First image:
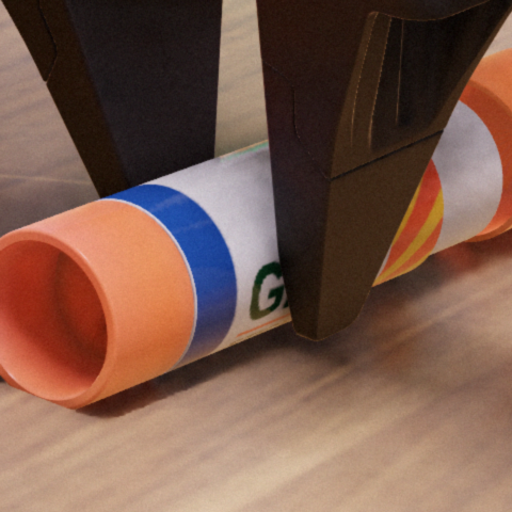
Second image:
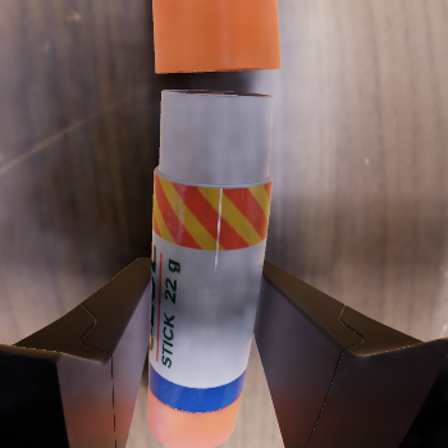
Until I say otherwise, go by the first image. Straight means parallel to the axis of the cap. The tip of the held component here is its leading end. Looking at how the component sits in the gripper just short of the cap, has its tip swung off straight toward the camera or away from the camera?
Its tip has swung 4° toward the camera.
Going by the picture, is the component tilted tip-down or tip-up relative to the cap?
tip-down
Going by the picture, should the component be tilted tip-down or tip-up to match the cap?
tip-up
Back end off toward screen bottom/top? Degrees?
Toward screen top, 2°
